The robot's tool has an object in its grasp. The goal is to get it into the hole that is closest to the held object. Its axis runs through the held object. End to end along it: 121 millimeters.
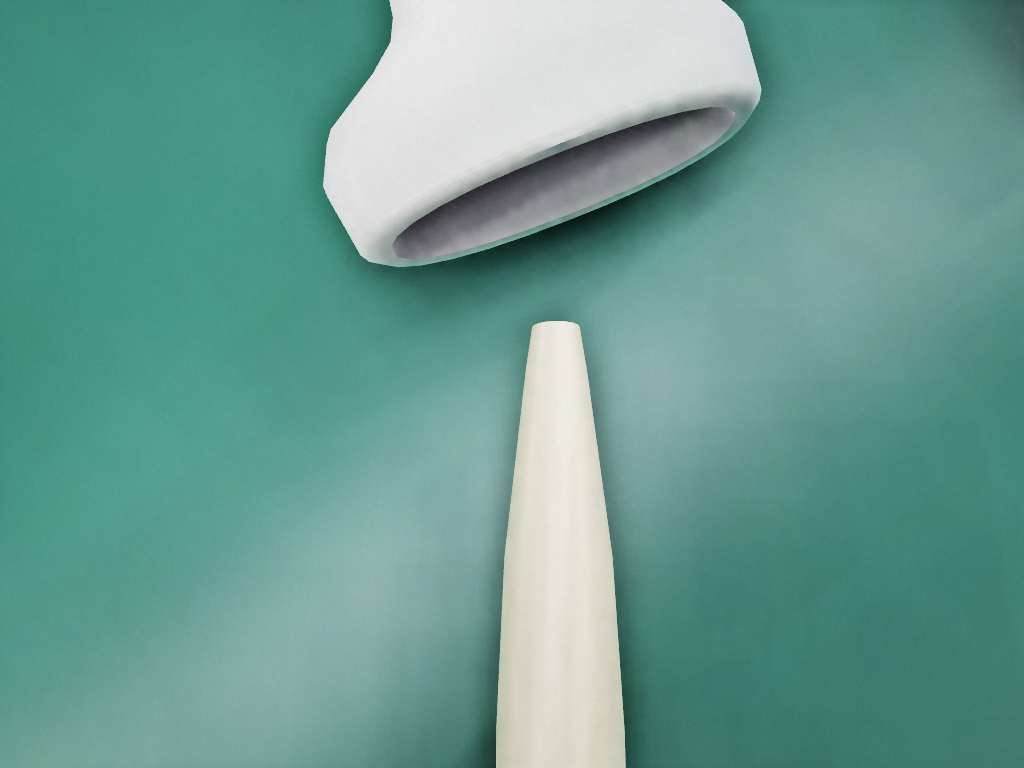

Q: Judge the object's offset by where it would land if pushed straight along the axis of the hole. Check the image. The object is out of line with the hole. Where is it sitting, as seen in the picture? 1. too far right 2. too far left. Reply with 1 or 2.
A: 2
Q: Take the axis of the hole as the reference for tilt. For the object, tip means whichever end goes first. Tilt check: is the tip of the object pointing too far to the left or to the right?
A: right
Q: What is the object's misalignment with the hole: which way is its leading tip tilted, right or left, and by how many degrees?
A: Right, 20 degrees
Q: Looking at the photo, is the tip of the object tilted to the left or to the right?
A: To the right.
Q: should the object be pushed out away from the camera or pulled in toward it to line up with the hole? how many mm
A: pushed out away from the camera, 1 mm
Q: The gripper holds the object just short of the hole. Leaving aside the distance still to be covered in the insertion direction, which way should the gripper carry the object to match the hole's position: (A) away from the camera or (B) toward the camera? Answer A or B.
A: A
